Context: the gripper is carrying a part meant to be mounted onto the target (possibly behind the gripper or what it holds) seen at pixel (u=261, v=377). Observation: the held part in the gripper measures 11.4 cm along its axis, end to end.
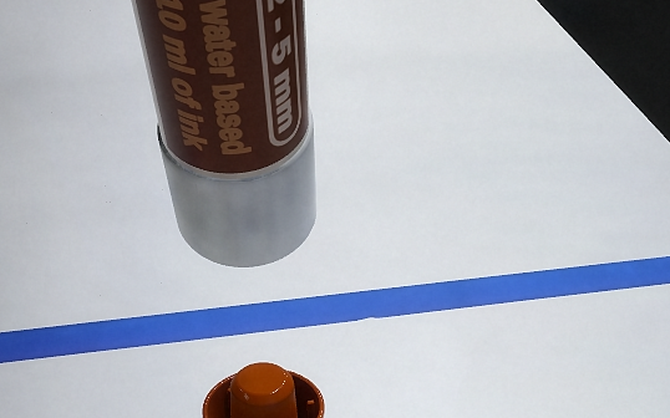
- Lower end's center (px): (247,212)
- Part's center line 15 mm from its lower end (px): (236,129)
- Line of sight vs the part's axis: 40°
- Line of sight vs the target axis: 49°
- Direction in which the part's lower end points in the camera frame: [0.00, 0.51, 0.86]
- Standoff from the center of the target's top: 27 mm
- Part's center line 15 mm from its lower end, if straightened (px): (240,103)
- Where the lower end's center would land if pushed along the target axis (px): (256,370)
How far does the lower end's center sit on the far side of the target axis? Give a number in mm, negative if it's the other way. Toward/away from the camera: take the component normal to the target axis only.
+2
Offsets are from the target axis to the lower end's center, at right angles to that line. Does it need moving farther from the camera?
No.
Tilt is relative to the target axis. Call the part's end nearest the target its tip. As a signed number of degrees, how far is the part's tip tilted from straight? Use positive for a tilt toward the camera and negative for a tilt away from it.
-19°
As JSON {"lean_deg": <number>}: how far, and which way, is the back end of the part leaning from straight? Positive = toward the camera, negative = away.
{"lean_deg": 19}
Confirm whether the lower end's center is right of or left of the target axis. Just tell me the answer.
Left
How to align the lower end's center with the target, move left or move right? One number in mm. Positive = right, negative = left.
+1
